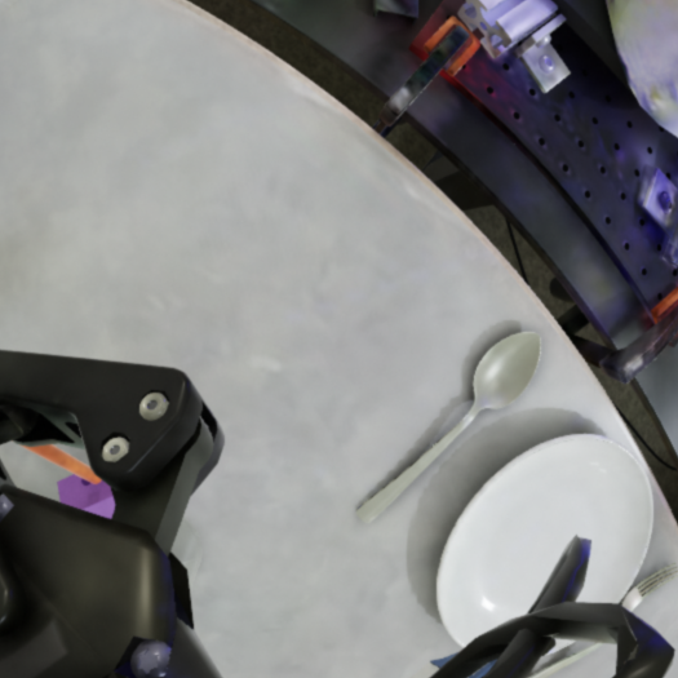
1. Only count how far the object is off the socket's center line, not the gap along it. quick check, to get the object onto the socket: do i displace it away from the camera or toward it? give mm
away from the camera, 14.6 mm
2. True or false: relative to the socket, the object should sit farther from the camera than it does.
True
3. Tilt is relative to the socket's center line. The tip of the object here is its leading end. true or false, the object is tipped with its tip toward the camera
false
